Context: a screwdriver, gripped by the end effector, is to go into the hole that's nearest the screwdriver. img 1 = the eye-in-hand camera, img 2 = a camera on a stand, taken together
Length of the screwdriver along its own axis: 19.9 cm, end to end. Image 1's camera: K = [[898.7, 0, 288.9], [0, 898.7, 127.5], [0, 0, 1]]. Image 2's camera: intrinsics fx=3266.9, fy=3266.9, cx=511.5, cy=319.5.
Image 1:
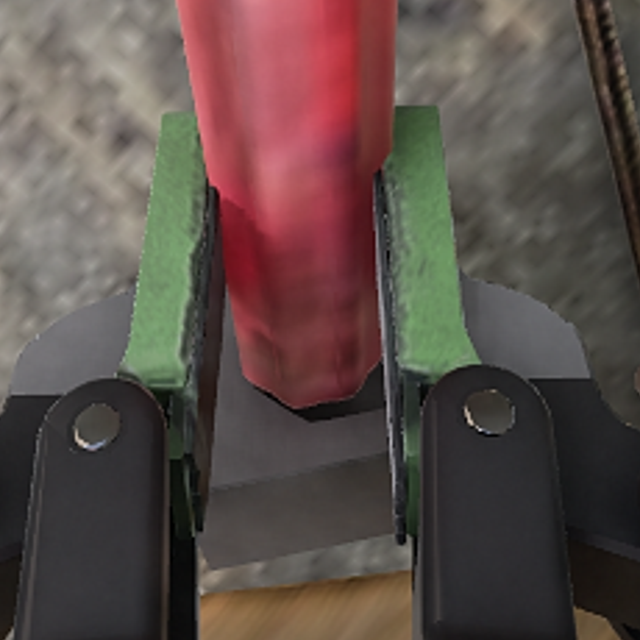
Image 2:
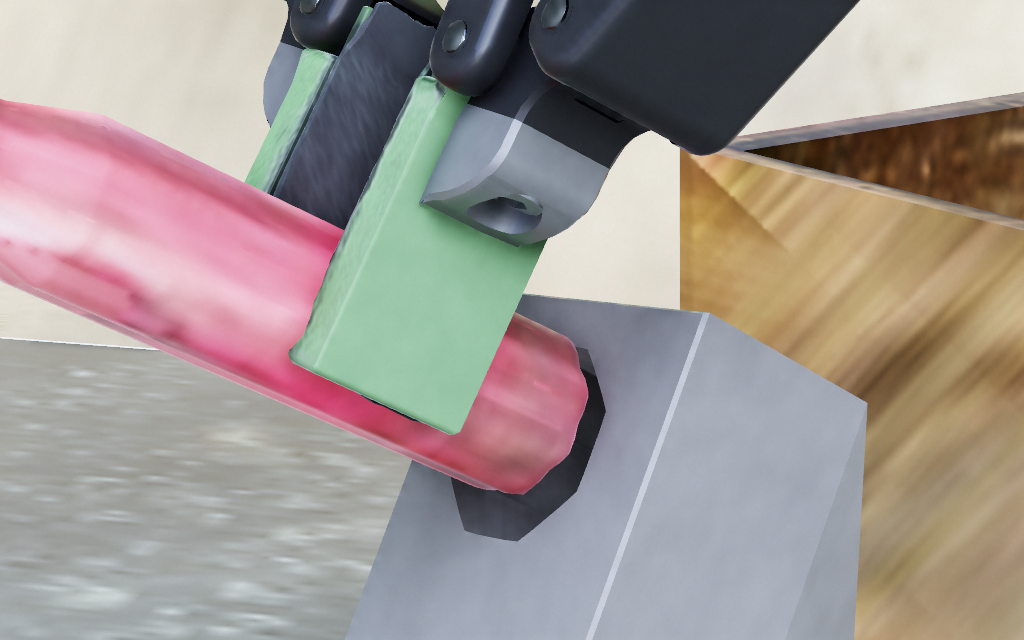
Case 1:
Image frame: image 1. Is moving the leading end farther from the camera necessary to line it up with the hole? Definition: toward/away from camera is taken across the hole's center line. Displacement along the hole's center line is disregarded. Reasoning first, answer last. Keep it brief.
Image 1: leading end at x=311, y=347, hole at x=329, y=335
Image 2: leading end at x=537, y=419, hole at x=525, y=440
Let g be the gap along the axis, d the offset away from image 1's camera, and s the offset to the right in image 1
s ≈ -3.0 mm
In image 1 it looks -1.6 mm out along the axis: 0.51 g + 0.86 d + 0.02 s = -1.6
In image 2 it looks -0.1 mm out along the axis: 0.79 g - 0.06 d + 0.61 s = -0.1
Solving: g = 2.0 mm, d = -3.0 mm
Final answer: Yes
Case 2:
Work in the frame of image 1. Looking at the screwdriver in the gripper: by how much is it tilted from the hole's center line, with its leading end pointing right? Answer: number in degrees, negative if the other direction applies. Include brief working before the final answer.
Leading end at x=311, y=347
50 mm back along its center line: x=290, y=121
If it were straight, that would be at x=285, y=133
The difference has a component of 6.1 px right
At about 8.32 px/mm, that's 6.1 / 8.32 = 0.7 mm
Its tail end leans asin(0.7 / 50) = 1° that way, so its leading end points left
Final answer: -1
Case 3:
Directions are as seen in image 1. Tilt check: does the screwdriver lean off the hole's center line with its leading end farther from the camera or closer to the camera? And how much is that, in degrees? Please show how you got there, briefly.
If it were straight, the screwdriver would be seen about 30° from end-on
It's seen about 32° from end-on
Its tail end leans 32 - 30 = 2° farther from the camera, so its leading end points closer to the camera
Final answer: 2 deg closer
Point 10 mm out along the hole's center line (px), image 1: x=326, y=302
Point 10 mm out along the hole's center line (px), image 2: x=473, y=413
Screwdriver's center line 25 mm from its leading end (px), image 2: x=398, y=356
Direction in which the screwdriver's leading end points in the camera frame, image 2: [0.73, 0.35, 0.59]
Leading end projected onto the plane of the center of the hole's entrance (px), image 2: x=547, y=424
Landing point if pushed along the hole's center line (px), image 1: x=312, y=353
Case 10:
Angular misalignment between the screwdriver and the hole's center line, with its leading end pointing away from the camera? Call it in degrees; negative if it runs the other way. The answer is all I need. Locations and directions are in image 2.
-1
